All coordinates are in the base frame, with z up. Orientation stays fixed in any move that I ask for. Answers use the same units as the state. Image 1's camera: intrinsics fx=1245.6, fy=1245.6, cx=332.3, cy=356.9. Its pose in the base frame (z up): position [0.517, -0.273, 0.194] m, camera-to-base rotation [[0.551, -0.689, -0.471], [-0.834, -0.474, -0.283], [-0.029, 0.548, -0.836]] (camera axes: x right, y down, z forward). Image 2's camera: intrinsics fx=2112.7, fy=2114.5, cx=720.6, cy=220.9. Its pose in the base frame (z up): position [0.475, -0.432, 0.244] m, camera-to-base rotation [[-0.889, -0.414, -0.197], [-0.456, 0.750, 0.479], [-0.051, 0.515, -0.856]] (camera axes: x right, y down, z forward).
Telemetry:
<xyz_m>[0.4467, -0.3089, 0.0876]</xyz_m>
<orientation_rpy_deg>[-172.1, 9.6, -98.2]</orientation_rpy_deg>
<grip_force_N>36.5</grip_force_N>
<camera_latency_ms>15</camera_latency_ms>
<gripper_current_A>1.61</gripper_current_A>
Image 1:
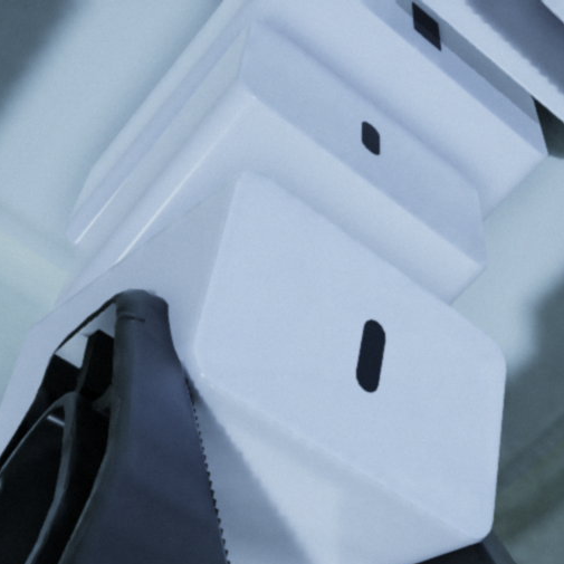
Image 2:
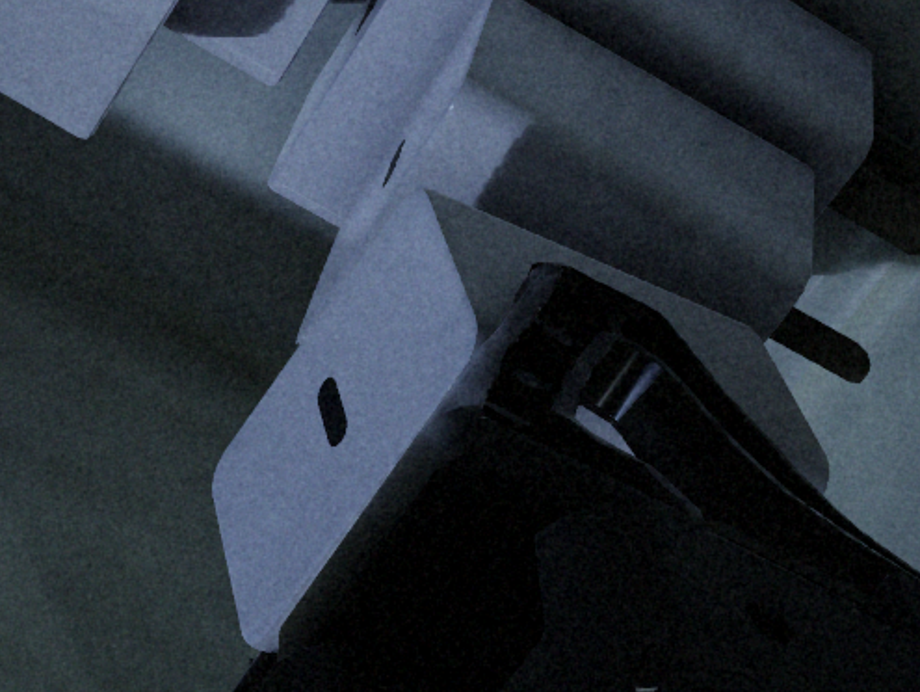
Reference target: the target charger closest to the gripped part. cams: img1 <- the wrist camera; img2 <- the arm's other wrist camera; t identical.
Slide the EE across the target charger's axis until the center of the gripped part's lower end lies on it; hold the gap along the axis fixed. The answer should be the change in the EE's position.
[-0.0043, -0.0015, 0.0000]
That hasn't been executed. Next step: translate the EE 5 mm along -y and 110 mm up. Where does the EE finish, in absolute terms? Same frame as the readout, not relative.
[0.4467, -0.3139, 0.1976]
